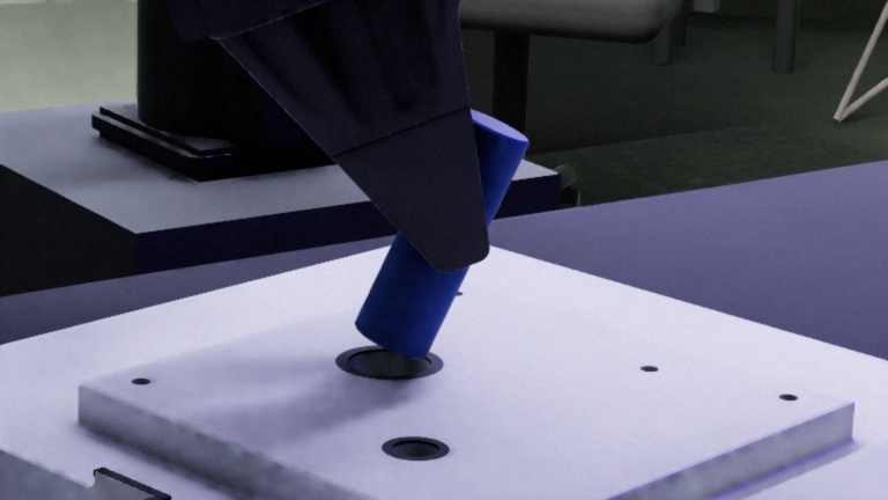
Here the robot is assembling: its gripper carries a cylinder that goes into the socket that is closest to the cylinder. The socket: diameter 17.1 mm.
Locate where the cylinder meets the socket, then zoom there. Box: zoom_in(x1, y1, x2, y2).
zoom_in(210, 90, 550, 430)
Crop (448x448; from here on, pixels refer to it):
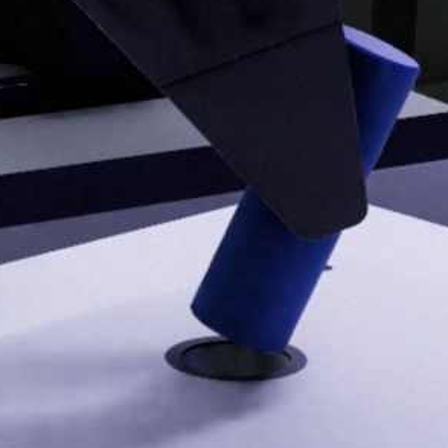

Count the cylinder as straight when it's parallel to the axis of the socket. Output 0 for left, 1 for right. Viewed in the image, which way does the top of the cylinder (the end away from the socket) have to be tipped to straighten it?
0

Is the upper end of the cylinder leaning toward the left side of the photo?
No

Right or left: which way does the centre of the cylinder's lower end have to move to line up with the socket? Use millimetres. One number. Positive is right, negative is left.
0.1

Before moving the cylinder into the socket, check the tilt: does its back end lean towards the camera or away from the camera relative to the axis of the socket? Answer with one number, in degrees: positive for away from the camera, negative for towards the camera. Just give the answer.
3
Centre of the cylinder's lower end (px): (236, 330)
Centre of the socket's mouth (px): (236, 357)
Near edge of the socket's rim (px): (235, 376)
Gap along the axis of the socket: 4.5 mm
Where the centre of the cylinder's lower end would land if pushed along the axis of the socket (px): (235, 357)
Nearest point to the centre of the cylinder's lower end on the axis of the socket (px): (236, 330)
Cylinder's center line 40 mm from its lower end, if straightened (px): (244, 77)
